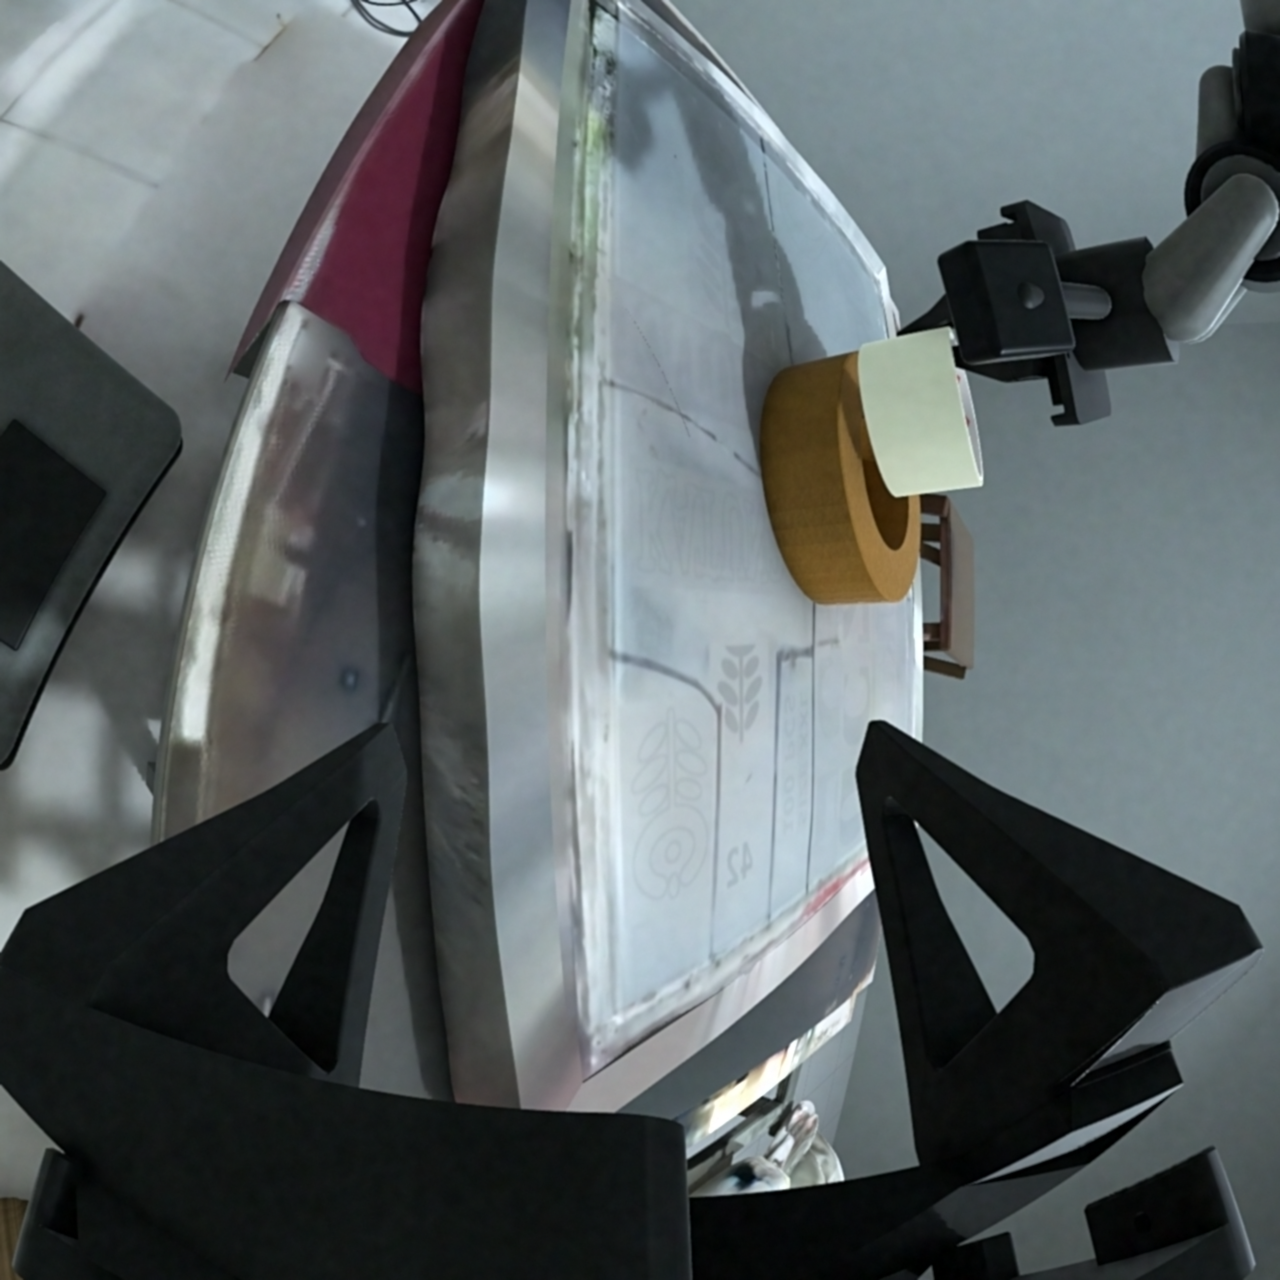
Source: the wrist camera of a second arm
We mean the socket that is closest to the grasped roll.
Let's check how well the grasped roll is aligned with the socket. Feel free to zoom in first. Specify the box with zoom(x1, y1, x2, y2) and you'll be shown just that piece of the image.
zoom(670, 250, 1180, 760)
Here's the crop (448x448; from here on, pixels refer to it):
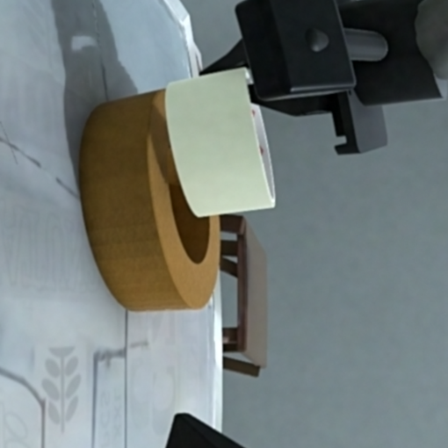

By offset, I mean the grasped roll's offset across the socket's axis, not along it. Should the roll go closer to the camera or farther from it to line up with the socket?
Farther

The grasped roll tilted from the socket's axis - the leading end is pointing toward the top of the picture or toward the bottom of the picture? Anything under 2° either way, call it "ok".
ok

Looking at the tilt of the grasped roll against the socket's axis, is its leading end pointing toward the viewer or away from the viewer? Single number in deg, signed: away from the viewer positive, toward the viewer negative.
-4

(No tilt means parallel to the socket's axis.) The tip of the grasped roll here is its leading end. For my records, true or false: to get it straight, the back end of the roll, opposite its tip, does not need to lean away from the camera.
True

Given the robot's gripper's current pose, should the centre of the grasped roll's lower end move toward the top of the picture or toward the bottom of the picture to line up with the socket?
Down
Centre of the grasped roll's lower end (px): (186, 149)
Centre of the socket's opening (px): (190, 197)
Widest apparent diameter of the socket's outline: 133 px
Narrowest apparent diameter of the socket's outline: 37 px
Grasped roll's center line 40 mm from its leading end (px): (249, 138)
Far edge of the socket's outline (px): (207, 193)
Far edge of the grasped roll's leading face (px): (199, 150)
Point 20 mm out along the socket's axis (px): (220, 194)
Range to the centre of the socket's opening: 37.9 cm
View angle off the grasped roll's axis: 79°
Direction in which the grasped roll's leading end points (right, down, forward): [-0.81, 0.05, 0.58]
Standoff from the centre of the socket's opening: 8 mm
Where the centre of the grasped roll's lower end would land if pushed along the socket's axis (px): (175, 151)
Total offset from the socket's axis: 35 mm
